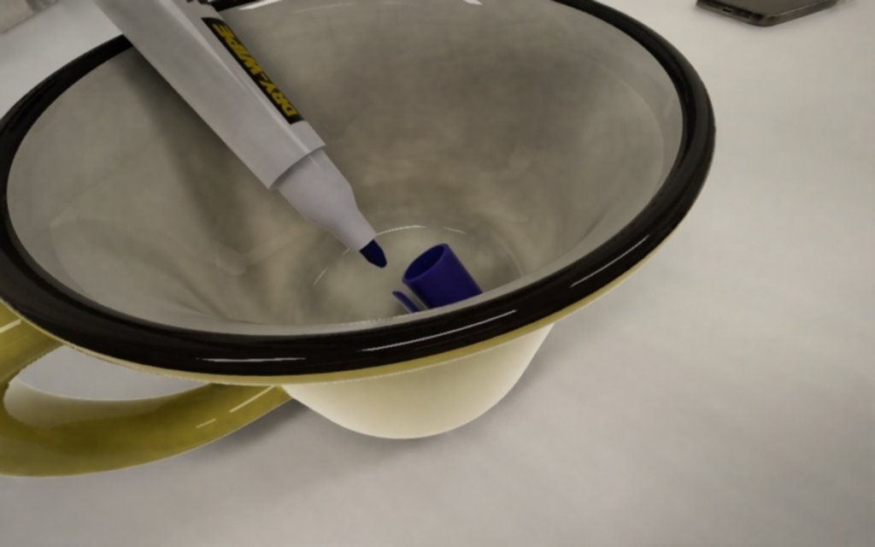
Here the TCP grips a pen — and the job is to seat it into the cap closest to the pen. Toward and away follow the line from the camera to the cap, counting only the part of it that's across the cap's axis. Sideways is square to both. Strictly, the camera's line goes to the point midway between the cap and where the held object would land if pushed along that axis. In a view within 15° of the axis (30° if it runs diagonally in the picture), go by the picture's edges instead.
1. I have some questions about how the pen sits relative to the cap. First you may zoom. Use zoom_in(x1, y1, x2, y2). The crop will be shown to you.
zoom_in(300, 150, 490, 340)
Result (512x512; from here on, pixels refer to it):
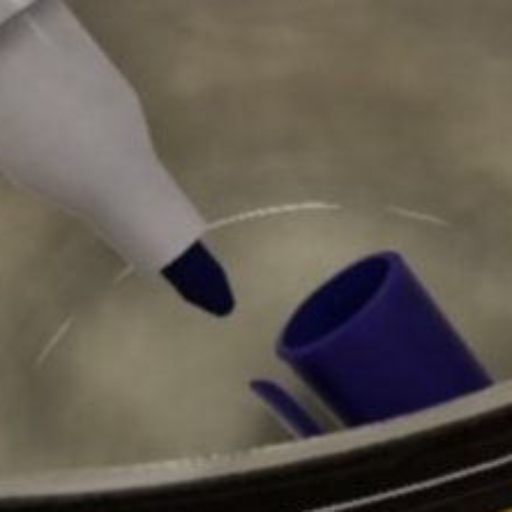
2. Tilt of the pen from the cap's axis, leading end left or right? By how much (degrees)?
0°
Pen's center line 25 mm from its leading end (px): (29, 84)
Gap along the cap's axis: 6.7 mm
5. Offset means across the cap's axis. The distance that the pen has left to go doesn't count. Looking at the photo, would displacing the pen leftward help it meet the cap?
No
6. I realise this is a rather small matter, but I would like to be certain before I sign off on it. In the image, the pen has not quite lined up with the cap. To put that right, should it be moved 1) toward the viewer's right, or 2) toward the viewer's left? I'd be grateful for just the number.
1
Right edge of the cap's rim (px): (386, 258)
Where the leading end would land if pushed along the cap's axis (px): (276, 365)
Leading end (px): (230, 313)
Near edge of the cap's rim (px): (352, 317)
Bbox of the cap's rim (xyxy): [282, 257, 389, 348]
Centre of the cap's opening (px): (335, 301)
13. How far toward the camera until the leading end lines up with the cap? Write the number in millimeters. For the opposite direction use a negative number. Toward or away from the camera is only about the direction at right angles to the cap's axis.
-3.3
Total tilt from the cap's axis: 1°
